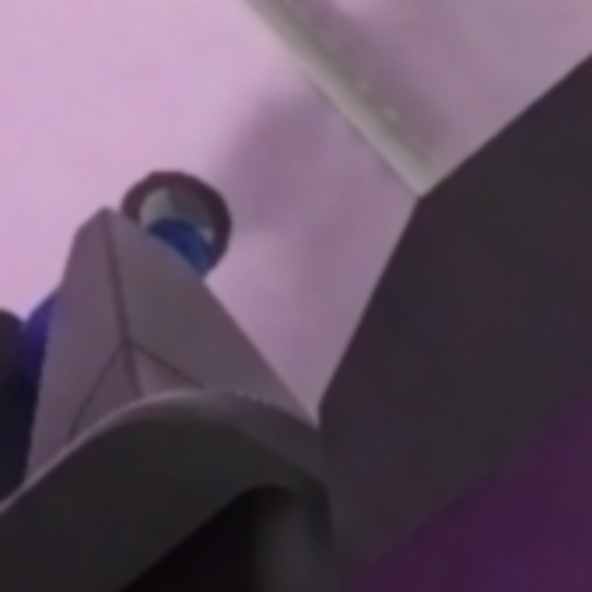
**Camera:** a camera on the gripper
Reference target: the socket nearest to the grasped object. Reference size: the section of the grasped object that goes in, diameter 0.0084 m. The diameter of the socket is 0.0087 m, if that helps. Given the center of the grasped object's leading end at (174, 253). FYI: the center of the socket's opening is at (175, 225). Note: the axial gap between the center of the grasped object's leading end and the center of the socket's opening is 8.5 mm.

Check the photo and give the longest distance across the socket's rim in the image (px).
81 px

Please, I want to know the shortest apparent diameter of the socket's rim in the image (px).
71 px

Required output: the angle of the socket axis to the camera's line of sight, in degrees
29°

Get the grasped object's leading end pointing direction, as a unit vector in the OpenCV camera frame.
[0.21, -0.27, 0.94]

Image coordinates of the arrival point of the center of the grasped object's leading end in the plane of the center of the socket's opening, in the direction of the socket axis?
(200, 224)

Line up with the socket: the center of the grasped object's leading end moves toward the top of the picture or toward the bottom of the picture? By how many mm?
Down, 0.4 mm
